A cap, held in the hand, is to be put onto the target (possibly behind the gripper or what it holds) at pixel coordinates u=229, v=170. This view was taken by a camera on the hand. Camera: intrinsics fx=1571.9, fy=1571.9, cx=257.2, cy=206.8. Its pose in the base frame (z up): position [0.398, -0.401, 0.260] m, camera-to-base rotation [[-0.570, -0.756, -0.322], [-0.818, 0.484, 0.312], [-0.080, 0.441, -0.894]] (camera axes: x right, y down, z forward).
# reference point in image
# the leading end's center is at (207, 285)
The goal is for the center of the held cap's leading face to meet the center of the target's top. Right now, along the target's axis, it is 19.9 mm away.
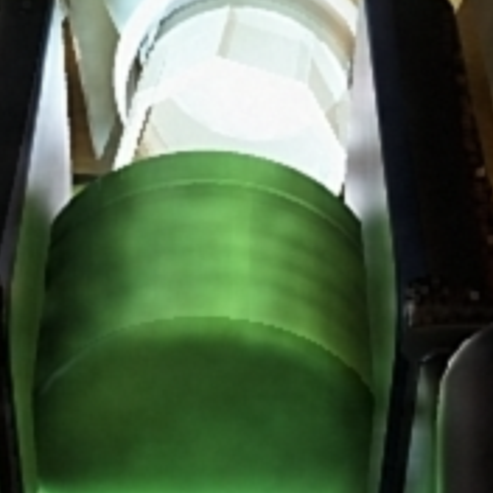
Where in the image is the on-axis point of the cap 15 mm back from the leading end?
(204, 432)
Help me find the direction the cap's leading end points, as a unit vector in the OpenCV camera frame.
[-0.01, -0.63, 0.77]
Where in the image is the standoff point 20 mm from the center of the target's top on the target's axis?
(204, 281)
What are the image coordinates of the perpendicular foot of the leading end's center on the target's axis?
(204, 280)
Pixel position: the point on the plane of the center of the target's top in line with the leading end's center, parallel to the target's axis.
(232, 173)
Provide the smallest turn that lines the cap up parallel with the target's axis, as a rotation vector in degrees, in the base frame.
[3, 14, 0]
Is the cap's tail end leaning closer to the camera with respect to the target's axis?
No
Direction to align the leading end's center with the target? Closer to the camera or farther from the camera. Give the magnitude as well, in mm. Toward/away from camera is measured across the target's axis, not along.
Closer, 0.3 mm
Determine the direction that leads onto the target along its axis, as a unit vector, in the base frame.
[0.00, 0.00, -1.00]
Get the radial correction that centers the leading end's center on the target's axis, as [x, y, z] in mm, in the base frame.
[0.5, 0.0, 0.0]
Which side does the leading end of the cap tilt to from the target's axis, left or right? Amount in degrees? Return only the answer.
Left, 8 deg
